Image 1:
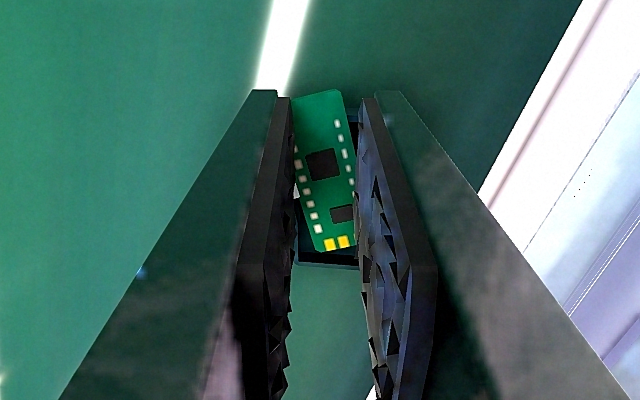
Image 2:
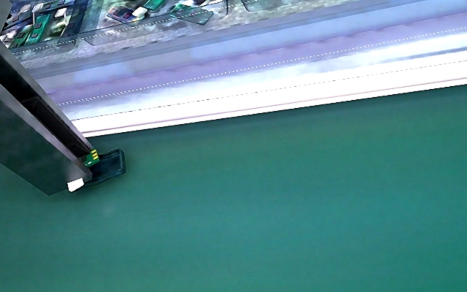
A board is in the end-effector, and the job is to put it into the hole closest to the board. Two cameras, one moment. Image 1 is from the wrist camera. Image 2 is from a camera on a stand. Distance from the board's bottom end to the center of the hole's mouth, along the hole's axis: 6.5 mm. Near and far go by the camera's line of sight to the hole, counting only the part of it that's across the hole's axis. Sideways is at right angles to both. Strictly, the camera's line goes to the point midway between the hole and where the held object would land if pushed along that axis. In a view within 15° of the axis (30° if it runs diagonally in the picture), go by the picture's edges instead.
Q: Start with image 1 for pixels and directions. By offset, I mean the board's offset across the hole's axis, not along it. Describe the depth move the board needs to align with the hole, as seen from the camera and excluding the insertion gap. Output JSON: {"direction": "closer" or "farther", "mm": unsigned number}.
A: {"direction": "farther", "mm": 8}

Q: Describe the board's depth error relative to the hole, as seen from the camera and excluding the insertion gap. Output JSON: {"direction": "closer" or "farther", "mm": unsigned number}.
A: {"direction": "closer", "mm": 8}

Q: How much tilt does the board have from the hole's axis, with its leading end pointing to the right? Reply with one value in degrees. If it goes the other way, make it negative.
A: -7

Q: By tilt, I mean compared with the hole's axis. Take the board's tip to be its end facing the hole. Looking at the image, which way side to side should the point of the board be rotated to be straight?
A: Right

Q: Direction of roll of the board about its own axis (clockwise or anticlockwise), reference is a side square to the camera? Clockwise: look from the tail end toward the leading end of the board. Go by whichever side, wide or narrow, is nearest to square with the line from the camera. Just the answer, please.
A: anticlockwise
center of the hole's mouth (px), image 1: [331, 198]
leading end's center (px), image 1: [327, 176]
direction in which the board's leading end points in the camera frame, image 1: [-0.01, -0.50, 0.86]
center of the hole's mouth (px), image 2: [94, 168]
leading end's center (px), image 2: [74, 168]
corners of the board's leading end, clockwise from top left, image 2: [48, 175], [95, 148], [100, 161], [51, 189]
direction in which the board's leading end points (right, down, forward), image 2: [0.25, 0.62, 0.75]
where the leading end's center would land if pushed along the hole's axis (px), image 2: [81, 173]
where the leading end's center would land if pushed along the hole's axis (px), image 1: [331, 159]

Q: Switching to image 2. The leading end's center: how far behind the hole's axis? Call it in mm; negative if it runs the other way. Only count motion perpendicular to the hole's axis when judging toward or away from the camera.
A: 5

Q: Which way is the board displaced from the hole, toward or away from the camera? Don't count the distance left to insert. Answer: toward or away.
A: away
